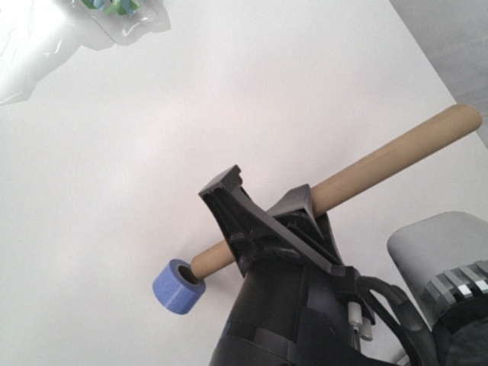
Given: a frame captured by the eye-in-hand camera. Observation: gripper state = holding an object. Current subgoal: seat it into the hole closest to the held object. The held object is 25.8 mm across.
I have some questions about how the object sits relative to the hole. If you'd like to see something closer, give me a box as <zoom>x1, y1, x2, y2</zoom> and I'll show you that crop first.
<zoom>160, 230, 260, 330</zoom>
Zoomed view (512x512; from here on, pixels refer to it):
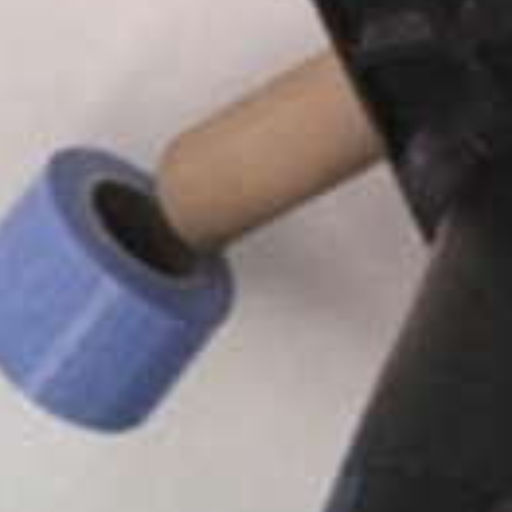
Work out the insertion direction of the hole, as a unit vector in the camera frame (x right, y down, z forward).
[-0.63, 0.76, -0.14]
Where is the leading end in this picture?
[192, 194]
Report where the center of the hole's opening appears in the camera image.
[145, 228]
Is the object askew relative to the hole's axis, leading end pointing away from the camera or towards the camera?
Away
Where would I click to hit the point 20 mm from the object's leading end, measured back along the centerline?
[263, 154]
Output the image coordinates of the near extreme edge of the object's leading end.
[162, 222]
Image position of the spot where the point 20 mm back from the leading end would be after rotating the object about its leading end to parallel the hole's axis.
[252, 120]
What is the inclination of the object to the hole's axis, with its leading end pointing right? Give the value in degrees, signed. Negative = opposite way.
-19
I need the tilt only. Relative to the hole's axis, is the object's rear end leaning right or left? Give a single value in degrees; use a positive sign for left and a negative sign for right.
-19
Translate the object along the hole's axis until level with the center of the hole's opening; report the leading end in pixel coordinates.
[176, 214]
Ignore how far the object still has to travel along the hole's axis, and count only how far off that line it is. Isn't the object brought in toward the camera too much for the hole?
No
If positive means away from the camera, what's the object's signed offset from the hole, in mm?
+15.7 mm
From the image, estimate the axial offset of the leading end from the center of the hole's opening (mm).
5.3
